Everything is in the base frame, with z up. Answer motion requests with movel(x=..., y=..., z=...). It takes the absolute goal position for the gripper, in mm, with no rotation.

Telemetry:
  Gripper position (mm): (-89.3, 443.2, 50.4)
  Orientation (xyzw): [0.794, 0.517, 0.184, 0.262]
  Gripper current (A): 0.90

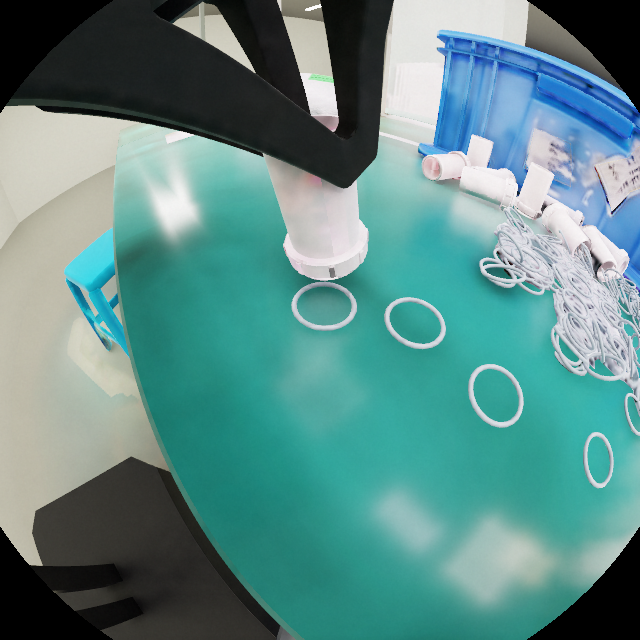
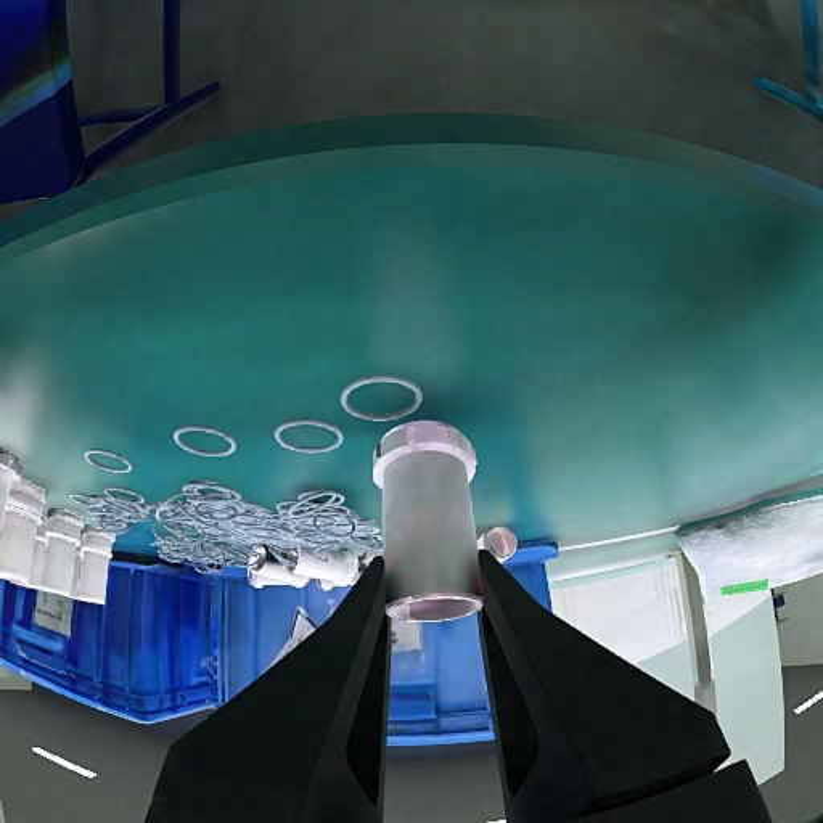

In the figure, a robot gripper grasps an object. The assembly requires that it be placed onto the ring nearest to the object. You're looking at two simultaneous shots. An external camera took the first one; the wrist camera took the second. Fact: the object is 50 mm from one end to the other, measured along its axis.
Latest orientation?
[0.794, 0.517, 0.184, 0.262]
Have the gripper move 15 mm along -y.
movel(x=-89.3, y=428.2, z=50.4)
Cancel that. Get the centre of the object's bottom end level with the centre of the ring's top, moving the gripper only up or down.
movel(x=-89.3, y=443.2, z=39.9)
